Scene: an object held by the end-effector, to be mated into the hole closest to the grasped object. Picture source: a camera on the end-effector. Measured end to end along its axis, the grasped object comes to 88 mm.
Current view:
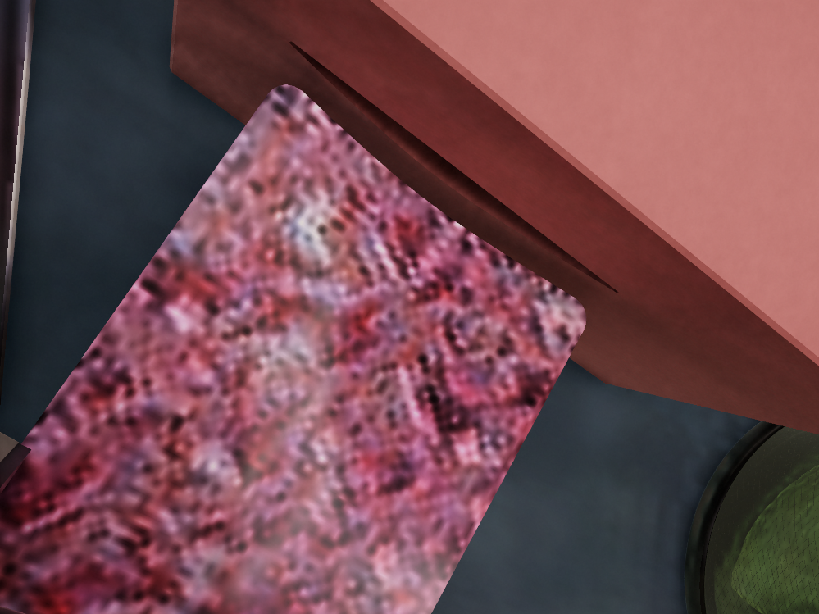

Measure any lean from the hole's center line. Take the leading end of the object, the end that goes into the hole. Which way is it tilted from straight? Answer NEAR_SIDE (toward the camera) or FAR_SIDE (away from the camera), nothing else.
FAR_SIDE

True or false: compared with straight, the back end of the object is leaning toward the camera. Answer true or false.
true
